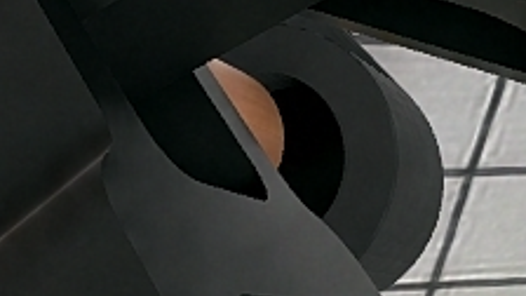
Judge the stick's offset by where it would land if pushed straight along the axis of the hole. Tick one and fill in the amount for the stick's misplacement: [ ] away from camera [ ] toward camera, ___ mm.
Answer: Away from camera, 8 mm
